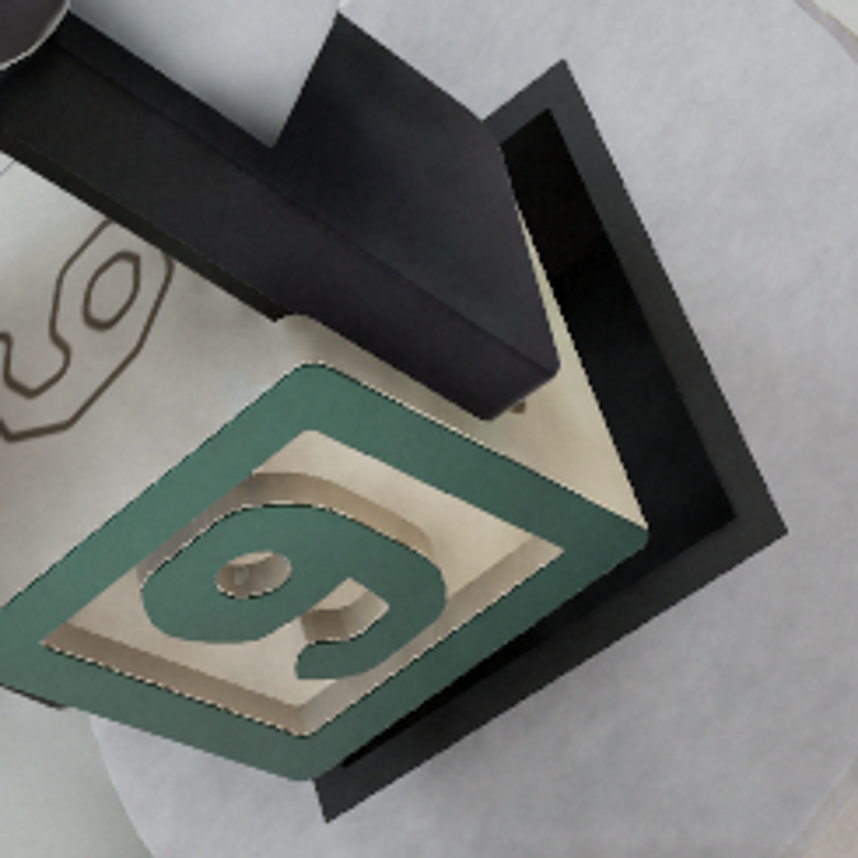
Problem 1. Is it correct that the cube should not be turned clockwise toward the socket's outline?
No
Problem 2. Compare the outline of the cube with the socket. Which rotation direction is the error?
Counterclockwise
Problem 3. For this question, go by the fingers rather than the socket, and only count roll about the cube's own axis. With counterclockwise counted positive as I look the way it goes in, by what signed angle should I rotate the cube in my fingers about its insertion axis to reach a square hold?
-2°
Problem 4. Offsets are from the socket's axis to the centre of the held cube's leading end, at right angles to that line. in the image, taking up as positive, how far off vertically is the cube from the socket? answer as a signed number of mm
-4 mm
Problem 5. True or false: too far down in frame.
True
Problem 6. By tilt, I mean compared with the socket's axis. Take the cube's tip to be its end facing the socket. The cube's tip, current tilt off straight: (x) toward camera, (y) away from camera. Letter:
x
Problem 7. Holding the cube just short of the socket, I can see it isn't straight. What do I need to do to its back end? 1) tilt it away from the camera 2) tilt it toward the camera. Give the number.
2
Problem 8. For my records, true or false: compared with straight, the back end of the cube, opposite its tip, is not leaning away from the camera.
False
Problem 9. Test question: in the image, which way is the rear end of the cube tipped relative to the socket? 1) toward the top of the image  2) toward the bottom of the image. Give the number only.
1
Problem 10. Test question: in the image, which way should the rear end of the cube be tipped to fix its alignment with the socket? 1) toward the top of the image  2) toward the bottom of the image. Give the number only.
2
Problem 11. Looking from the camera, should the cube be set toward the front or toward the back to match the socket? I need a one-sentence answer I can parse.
It should be set toward the back.
